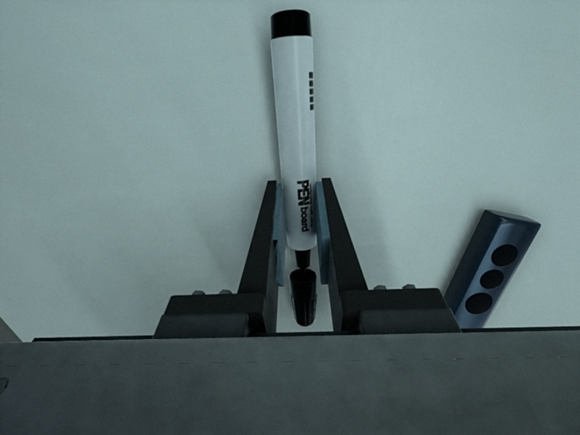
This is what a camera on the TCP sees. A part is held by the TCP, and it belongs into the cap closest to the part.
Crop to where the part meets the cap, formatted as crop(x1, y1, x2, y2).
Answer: crop(260, 230, 360, 330)
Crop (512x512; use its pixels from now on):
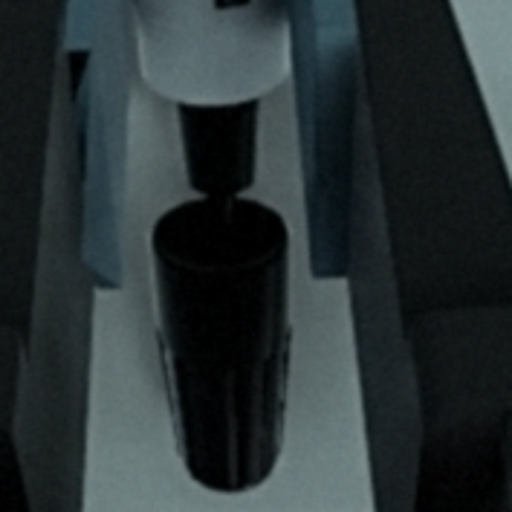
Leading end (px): (223, 219)
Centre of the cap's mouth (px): (219, 232)
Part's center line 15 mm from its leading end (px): (217, 105)
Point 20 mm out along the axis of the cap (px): (212, 72)
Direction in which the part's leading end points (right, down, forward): [0.06, 0.90, 0.43]
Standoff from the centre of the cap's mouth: 1.9 mm
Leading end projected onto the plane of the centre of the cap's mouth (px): (223, 233)
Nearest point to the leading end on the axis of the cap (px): (219, 218)
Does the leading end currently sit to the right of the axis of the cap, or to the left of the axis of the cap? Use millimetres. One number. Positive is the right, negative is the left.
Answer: +0.5
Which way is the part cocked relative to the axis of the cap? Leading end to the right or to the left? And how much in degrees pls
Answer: 0.4° right
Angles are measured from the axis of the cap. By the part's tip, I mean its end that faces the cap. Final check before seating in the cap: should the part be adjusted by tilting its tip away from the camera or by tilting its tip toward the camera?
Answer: It should be adjusted by tilting its tip 4.9° toward the camera.
